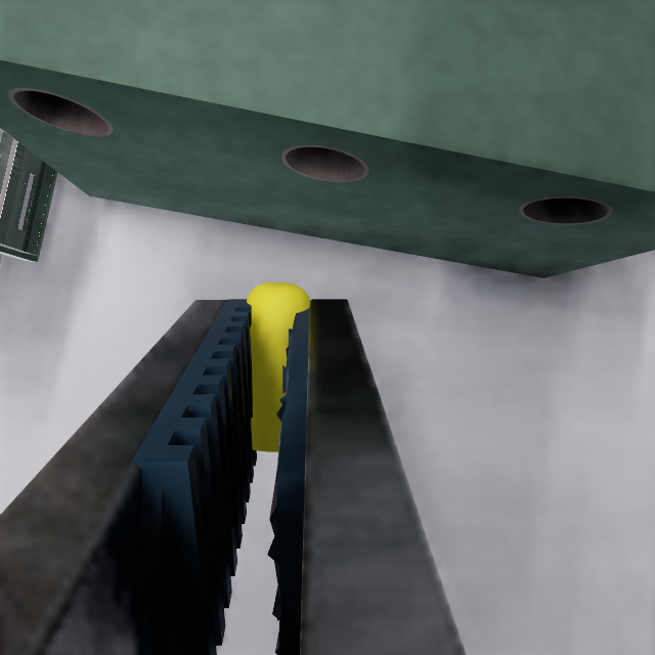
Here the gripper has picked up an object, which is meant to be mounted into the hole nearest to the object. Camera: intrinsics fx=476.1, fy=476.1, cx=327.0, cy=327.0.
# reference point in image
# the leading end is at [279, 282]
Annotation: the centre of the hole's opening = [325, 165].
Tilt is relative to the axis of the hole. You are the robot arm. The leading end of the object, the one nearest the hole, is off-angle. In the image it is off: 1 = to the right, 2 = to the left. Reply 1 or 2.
2
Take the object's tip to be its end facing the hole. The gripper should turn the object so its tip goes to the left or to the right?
So the tip goes to the right.
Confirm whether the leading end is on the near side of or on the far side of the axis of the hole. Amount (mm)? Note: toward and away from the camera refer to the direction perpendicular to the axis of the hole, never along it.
0 mm
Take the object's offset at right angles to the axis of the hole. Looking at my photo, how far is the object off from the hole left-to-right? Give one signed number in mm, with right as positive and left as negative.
-4 mm
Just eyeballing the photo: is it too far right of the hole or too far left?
It's too far left.
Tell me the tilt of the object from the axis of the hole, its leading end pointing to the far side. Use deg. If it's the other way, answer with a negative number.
-13
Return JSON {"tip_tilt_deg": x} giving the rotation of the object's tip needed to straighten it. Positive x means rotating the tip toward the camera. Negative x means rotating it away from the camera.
{"tip_tilt_deg": -13}
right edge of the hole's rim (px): [364, 172]
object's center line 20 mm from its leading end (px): [274, 410]
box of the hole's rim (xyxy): [285, 147, 364, 180]
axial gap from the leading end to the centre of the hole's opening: 19 mm
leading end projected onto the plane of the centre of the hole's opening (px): [300, 159]
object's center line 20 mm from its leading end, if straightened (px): [257, 415]
